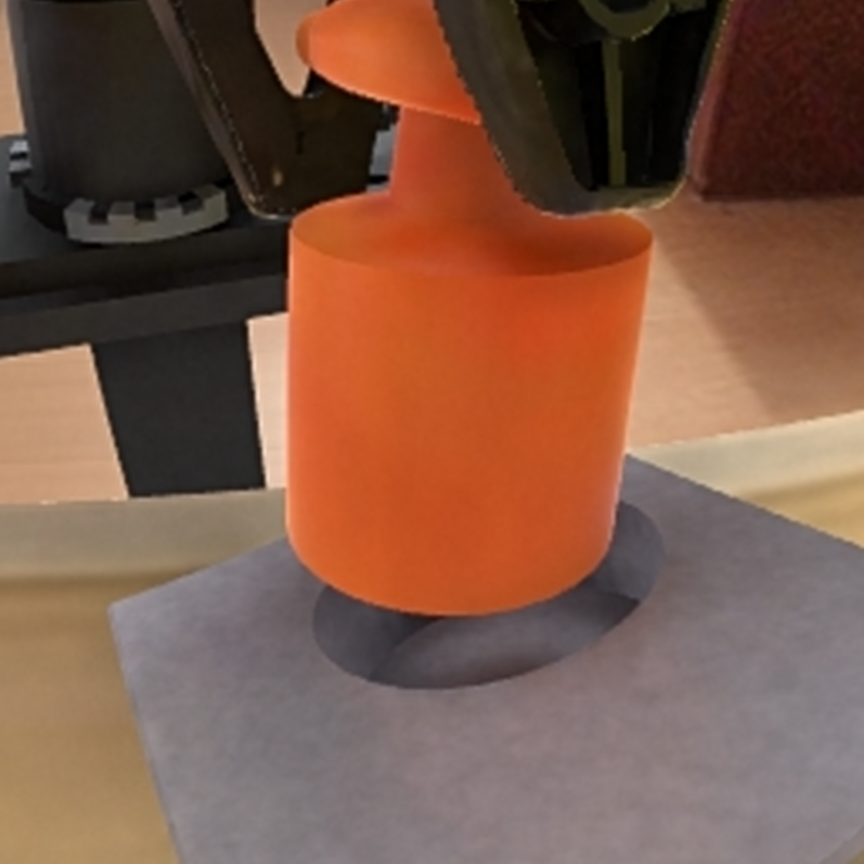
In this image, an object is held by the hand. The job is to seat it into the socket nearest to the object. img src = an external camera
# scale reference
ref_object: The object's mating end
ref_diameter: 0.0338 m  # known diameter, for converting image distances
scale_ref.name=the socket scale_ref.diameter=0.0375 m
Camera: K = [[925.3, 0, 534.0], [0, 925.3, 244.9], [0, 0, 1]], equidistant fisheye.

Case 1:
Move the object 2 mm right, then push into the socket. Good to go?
No. Swing the object's rear end 14 deg left and 7 deg to the far side, pivoting on its leading end. Then make that move, and guide it straight in.
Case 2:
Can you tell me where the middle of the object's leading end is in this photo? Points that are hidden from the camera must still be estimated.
(450,516)
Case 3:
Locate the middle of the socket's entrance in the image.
(485,575)
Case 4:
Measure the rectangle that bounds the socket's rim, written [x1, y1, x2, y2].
[313, 489, 664, 689]
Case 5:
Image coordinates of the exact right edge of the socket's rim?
(656,524)
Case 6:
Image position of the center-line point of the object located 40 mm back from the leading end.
(458,120)
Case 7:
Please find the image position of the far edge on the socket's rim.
(462,502)
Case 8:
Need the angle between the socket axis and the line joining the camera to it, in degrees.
60 deg
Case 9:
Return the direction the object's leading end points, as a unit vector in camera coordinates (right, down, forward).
[-0.05, 0.97, 0.26]
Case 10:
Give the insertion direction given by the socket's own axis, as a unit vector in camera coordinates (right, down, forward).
[0.22, 0.96, 0.19]
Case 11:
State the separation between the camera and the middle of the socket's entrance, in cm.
9.8 cm
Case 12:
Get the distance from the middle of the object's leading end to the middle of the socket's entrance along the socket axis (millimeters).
7 mm
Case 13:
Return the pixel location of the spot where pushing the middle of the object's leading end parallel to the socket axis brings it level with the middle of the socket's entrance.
(467,574)
